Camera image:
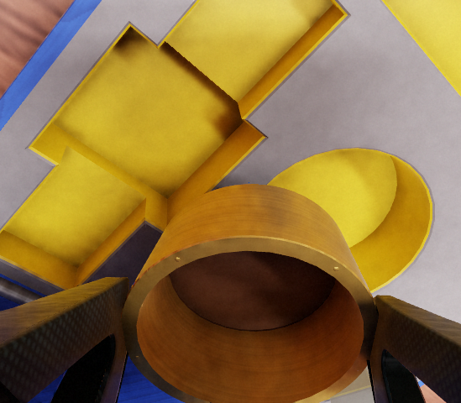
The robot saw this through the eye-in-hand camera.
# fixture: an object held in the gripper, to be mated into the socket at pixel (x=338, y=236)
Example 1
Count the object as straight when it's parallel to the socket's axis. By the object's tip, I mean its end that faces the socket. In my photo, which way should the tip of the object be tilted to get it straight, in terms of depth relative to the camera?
Toward the camera

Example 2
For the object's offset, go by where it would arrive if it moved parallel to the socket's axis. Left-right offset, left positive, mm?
25 mm

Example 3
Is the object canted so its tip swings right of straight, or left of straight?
Right

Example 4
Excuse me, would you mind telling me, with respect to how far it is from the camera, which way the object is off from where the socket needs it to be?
Too near the camera

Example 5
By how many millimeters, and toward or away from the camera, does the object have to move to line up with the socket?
11 mm away from the camera.
